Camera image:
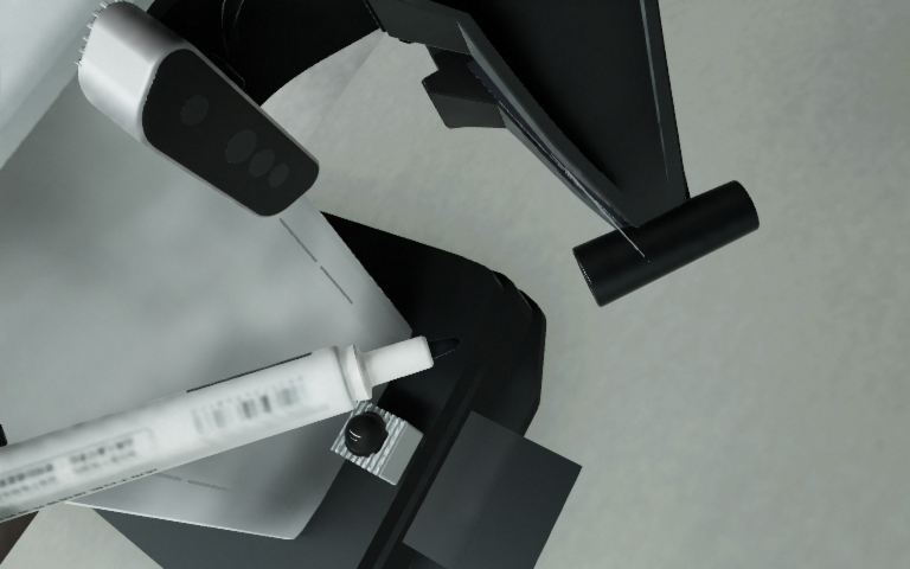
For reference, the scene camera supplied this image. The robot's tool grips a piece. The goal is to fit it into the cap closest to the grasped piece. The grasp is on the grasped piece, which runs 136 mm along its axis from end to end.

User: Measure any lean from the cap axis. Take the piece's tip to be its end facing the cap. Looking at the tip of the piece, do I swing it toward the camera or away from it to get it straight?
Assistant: Toward
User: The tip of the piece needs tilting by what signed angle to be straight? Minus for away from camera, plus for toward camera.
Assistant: +12°
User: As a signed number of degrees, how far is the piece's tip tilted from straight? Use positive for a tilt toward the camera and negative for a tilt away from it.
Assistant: -12°
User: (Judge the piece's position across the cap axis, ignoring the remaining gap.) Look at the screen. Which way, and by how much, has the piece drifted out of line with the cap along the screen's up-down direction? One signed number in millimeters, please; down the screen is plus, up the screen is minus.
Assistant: +0.9 mm
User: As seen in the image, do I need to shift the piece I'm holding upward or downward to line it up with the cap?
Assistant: upward
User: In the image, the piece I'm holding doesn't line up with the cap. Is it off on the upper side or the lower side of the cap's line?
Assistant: lower
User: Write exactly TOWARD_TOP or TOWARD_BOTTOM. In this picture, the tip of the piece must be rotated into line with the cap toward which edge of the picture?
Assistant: TOWARD_TOP
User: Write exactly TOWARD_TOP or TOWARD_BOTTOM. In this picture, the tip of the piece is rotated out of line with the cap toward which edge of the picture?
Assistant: TOWARD_BOTTOM
